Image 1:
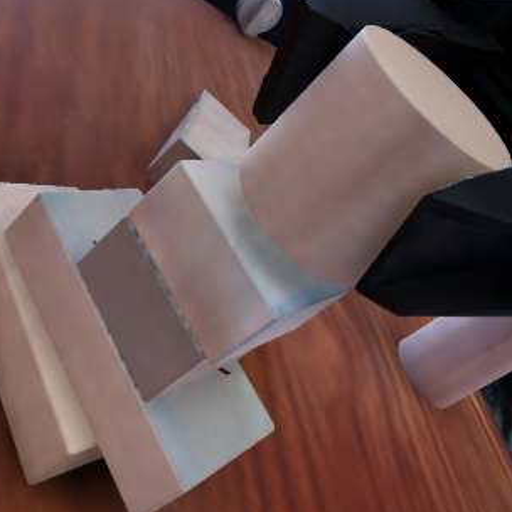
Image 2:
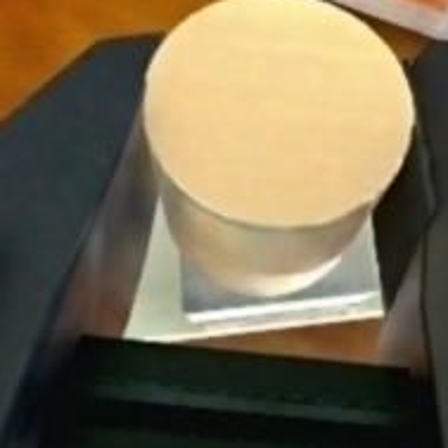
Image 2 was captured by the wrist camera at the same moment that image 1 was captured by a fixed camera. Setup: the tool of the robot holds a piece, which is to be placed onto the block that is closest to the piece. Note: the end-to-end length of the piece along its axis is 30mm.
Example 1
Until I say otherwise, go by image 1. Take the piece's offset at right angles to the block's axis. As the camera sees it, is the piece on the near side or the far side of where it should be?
the near side

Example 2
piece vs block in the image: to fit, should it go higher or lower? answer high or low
high

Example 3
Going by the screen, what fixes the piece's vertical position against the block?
Bring it higher

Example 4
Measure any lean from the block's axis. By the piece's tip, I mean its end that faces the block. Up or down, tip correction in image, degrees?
Up 3°

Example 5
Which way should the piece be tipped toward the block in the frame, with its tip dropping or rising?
rising

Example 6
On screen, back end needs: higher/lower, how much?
Lower, 3°

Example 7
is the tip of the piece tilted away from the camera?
yes
